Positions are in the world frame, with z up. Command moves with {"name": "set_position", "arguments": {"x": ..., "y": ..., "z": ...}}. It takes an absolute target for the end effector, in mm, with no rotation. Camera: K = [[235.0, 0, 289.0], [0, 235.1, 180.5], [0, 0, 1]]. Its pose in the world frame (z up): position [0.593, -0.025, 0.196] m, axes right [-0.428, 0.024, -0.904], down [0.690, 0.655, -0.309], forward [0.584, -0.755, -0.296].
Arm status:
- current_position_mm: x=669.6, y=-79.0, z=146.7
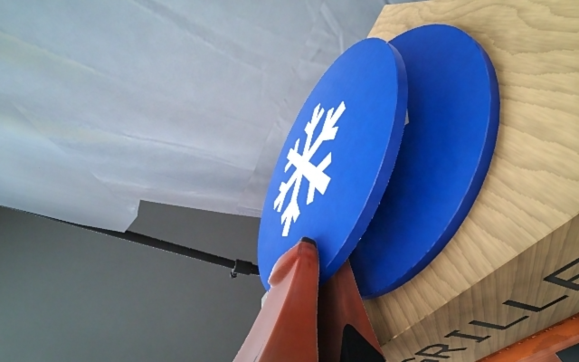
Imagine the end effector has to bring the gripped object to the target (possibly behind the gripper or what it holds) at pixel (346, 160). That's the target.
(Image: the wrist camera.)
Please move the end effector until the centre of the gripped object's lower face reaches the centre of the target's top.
{"name": "set_position", "arguments": {"x": 653.7, "y": -76.2, "z": 130.3}}
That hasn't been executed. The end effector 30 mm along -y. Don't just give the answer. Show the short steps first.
Now at x=669.6, y=-79.0, z=146.7
Move by x=0.0, y=-30.0, z=0.0
x: 669.6 + 0.0 = 669.6
y: -79.0 - 30.0 = -109.0
z: 146.7 + 0.0 = 146.7
Final answer: {"name": "set_position", "arguments": {"x": 669.6, "y": -109.0, "z": 146.7}}
